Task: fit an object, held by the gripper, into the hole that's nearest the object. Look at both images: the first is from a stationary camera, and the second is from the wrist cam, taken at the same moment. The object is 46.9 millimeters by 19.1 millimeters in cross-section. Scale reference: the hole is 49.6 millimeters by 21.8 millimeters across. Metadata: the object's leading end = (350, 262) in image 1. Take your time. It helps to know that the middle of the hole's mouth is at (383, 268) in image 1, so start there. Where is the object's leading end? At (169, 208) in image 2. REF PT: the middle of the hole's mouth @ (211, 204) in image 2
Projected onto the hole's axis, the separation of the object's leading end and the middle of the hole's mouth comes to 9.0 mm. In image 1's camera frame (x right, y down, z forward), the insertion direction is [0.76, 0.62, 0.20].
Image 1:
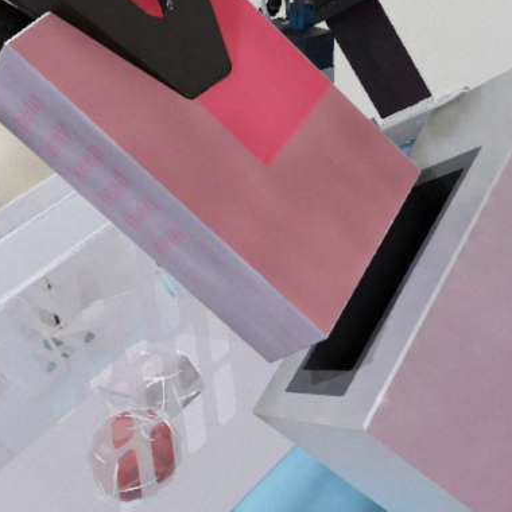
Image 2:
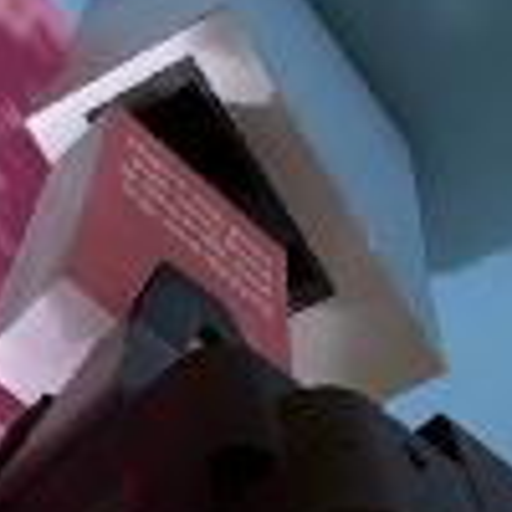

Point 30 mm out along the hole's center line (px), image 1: (273, 179)
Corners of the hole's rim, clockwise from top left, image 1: (408, 188), (465, 167), (351, 370), (302, 369)
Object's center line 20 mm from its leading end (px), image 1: (276, 193)
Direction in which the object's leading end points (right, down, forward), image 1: [0.72, 0.68, 0.15]
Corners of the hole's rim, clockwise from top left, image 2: (105, 130), (194, 80), (315, 277), (227, 322)
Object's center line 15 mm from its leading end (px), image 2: (164, 242)
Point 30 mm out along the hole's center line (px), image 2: (197, 264)
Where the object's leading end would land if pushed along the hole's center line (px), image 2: (174, 192)
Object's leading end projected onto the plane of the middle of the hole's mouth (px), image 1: (383, 289)
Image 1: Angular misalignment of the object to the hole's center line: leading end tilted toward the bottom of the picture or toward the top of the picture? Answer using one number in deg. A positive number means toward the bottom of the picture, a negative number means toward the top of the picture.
4
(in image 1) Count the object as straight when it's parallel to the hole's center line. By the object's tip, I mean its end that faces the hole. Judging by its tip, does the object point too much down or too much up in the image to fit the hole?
down
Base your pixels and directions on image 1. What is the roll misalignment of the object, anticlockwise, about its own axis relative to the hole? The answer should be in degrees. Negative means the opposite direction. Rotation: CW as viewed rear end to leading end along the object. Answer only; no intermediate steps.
15
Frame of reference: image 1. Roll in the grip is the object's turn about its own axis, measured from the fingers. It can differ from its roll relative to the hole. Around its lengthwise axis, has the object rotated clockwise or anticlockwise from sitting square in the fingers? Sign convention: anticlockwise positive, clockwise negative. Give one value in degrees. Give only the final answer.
0
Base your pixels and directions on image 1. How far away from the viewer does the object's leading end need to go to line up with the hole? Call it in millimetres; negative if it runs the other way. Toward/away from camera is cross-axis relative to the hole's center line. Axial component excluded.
7
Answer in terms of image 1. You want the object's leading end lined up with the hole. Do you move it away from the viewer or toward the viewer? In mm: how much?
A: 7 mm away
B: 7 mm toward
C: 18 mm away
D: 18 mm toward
A
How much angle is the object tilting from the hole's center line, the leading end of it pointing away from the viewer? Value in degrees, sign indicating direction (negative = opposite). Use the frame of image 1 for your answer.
-3
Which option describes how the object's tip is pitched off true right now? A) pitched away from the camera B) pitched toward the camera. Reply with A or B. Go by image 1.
B
